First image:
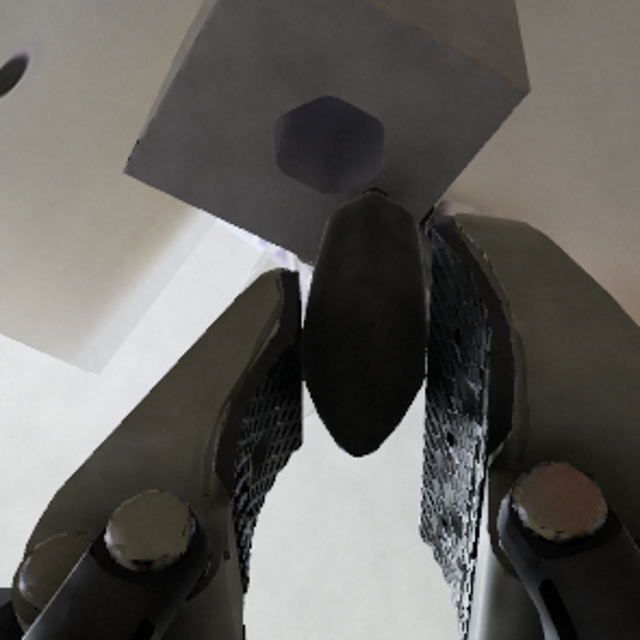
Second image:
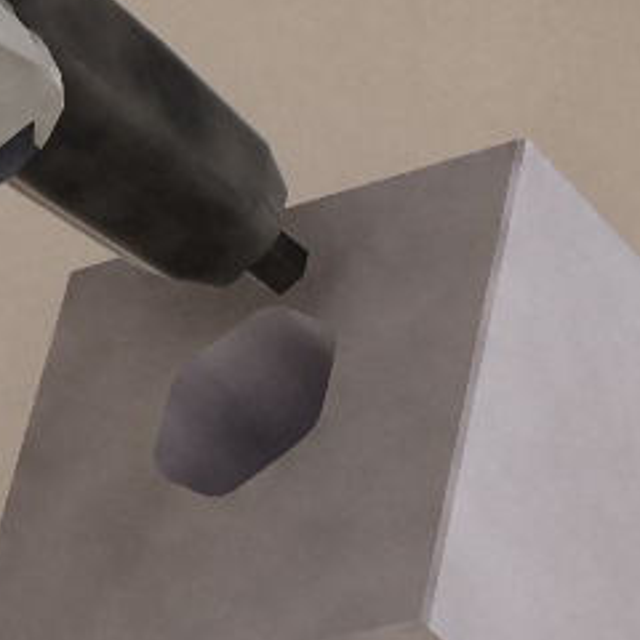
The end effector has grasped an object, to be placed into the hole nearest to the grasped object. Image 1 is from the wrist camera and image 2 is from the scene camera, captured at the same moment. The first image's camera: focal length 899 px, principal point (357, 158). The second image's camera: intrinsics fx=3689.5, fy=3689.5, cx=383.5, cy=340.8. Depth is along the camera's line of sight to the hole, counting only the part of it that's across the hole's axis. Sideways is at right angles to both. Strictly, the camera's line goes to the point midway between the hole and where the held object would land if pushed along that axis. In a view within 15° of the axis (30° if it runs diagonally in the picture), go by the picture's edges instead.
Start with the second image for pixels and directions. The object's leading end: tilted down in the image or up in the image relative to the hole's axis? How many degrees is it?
Up, 5°
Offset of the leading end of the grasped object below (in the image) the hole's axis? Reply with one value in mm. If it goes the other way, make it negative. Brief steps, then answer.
Leading end at (286, 269), hole at (244, 399)
Gap along the axis ≈ 2.7 mm
Pushed straight in, it lands at (303, 285)
Its miss has a component of 123.6 px up in the image
Scale that way ≈ 10.86 px/mm
Offset = 123.6 / 10.86 = 11.4 mm
Answer: -11.4
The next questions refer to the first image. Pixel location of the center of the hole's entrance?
(329, 147)
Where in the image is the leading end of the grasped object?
(374, 200)
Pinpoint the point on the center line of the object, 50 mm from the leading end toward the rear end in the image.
(360, 407)
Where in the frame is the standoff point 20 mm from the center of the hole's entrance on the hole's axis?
(318, 219)
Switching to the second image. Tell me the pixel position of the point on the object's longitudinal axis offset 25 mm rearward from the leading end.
(100, 124)
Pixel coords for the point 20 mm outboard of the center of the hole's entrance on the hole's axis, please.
(109, 277)
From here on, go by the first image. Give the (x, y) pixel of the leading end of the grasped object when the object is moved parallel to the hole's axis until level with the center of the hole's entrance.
(375, 190)
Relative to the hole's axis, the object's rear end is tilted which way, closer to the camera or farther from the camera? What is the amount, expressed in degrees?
Closer, 5°
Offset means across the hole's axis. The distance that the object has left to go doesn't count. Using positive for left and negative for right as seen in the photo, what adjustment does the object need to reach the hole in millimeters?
+9.1 mm
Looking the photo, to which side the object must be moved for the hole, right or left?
Left
